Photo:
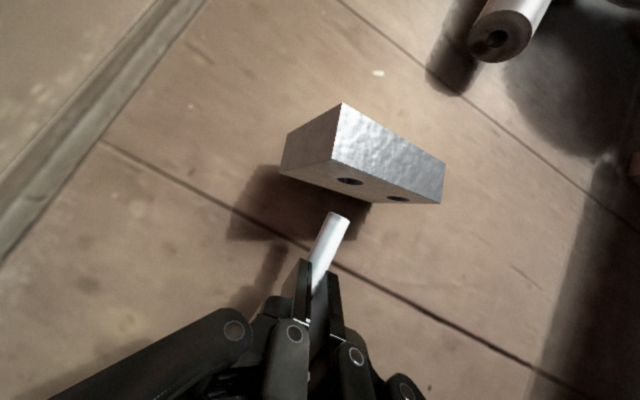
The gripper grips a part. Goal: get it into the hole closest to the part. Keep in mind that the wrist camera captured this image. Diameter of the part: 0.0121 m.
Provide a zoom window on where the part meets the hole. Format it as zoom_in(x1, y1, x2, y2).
zoom_in(230, 130, 410, 310)
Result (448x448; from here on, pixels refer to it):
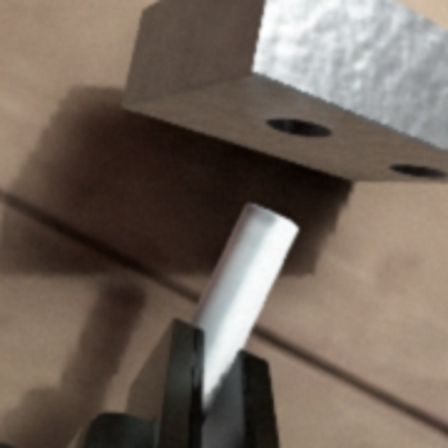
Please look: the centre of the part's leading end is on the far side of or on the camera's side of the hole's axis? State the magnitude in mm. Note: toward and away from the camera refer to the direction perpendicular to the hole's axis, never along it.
Can't tell exactly from this view: somewhere between 2 mm to the camera's side and 8 mm to the far side. I'd look again from closer, or from another side.
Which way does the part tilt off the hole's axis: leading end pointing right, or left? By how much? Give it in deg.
right, 15°
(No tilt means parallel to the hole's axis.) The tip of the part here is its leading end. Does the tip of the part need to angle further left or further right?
Further left
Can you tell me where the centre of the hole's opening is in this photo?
(299, 128)
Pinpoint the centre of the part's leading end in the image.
(272, 214)
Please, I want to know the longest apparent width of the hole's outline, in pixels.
67 px
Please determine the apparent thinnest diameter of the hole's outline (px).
15 px
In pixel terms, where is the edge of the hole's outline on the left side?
(265, 122)
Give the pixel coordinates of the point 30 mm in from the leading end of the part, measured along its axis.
(210, 345)
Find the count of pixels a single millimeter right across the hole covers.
4.8
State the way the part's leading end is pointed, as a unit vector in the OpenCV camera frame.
[0.44, -0.89, 0.11]
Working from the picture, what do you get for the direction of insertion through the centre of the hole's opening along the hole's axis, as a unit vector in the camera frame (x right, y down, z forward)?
[0.19, -0.97, 0.12]
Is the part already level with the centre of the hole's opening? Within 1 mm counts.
no
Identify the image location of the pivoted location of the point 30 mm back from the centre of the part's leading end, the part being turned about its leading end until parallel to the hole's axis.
(246, 357)
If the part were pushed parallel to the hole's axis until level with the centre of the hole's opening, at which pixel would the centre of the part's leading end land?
(288, 131)
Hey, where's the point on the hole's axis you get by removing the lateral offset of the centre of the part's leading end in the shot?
(283, 215)
